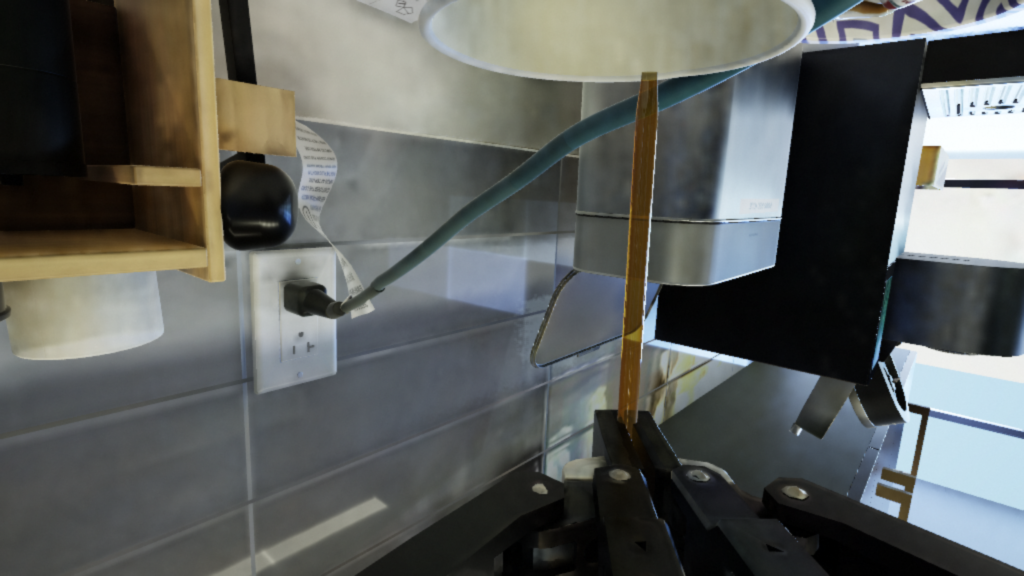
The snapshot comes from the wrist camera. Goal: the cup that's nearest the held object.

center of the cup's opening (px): [604, 44]
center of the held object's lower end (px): [649, 72]
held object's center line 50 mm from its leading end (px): [636, 268]
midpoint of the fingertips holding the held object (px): [618, 442]
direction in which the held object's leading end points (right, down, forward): [0.02, -0.98, -0.20]
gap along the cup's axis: 5.1 mm
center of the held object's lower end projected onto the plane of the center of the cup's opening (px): [651, 50]

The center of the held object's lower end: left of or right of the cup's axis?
right

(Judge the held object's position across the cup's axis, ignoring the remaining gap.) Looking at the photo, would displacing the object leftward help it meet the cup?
Yes

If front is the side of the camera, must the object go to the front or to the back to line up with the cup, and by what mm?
To the front, 6.2 mm.

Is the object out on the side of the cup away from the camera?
Yes

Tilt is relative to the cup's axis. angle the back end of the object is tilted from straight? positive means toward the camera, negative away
-2°

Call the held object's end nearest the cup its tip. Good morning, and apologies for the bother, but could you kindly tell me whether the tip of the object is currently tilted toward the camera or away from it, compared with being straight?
Toward
